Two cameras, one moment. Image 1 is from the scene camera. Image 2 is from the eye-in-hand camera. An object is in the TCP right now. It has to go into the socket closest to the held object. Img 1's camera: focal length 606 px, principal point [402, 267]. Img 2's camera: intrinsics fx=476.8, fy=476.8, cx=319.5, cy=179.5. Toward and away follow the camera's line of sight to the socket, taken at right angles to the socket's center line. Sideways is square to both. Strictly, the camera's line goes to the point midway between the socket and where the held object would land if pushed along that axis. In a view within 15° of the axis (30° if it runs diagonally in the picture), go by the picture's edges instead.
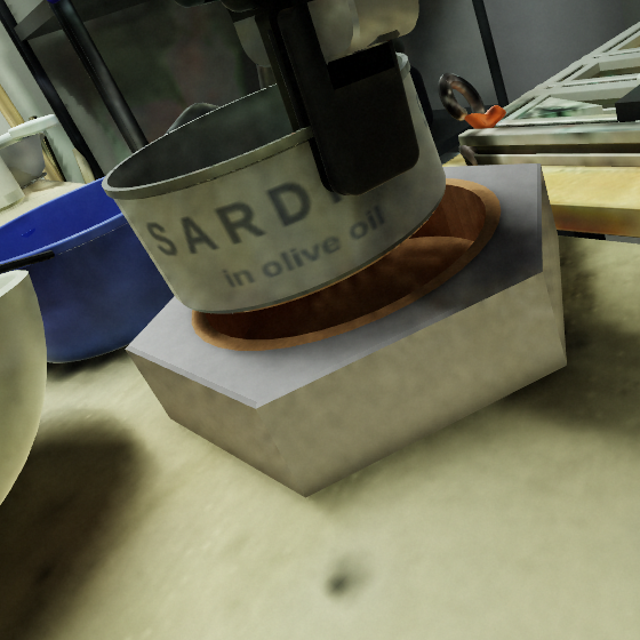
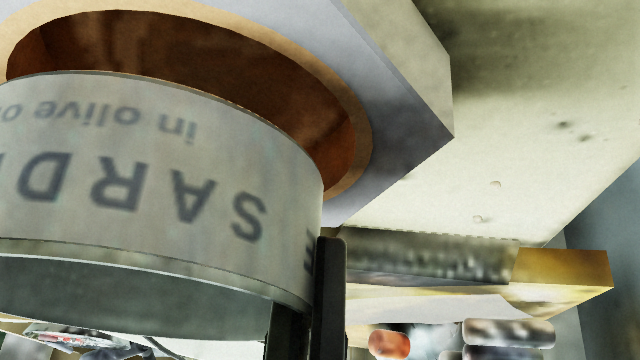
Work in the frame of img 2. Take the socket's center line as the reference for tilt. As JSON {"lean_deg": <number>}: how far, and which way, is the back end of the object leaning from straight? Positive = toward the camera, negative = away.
{"lean_deg": -2}

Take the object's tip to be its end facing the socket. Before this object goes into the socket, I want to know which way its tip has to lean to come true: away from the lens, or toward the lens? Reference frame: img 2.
Away from the lens

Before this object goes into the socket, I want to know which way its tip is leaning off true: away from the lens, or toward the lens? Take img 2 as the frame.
Toward the lens

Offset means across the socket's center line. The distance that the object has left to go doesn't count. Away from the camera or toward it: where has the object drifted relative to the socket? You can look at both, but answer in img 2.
Away from it

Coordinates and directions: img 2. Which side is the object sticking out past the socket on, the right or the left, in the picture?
left

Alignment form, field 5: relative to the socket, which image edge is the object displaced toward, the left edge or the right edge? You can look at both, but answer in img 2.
Left edge

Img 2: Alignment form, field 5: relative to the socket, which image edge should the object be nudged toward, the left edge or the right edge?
Right edge
